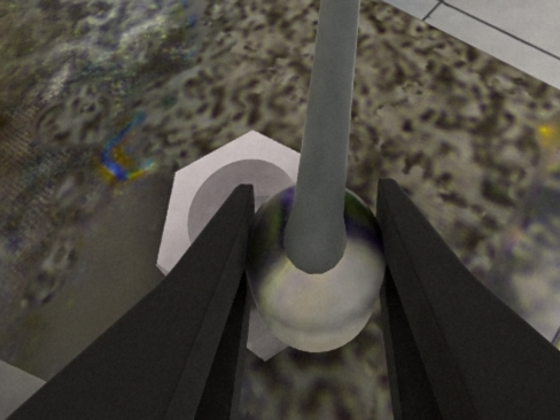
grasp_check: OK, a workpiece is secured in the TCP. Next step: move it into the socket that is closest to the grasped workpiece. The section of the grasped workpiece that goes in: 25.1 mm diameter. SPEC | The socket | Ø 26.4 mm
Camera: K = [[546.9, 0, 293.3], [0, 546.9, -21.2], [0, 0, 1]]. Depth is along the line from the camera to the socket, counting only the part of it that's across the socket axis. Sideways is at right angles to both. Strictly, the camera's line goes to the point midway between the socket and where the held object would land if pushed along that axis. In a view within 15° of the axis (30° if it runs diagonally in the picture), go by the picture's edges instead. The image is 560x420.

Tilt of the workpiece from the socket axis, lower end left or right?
left
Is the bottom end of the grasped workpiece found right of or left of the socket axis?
right
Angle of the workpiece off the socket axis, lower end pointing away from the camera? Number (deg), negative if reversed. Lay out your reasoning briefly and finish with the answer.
Lower end at (314, 277)
50 mm back along its center line: (315, 175)
If it were straight, that would be at (264, 151)
The difference has a component of 43.8 px closer to the camera
At about 6.65 px/mm, that's 43.8 / 6.65 = 6.6 mm
Its top leans asin(6.6 / 50) = 8° that way, so its lower end points farther from the camera
Final answer: 8
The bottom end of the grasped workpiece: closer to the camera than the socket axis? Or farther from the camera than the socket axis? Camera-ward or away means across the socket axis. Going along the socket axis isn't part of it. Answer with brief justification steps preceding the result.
Lower end at (314, 277), socket at (243, 212)
Gap along the axis ≈ 3.3 mm
Pushed straight in, it lands at (316, 283)
Its miss has a component of 98.4 px closer to the camera
Scale that way ≈ 4.58 px/mm
Offset = 98.4 / 4.58 = 21.5 mm
Final answer: closer
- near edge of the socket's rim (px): (267, 265)
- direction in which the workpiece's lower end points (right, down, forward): [0.03, 0.67, 0.74]
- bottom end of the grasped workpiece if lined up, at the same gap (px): (240, 206)
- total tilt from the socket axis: 9°
